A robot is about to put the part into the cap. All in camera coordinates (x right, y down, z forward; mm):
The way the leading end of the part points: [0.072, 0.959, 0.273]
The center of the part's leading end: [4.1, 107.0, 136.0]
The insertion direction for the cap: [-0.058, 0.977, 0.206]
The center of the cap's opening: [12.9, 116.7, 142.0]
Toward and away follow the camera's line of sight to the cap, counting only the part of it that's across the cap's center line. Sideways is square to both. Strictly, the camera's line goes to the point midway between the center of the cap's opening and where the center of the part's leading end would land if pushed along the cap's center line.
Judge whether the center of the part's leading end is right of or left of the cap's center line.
left

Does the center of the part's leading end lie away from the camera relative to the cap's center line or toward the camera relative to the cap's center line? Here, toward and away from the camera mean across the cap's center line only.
toward

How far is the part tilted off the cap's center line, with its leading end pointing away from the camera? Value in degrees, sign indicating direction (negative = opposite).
5

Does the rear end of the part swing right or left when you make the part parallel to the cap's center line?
right
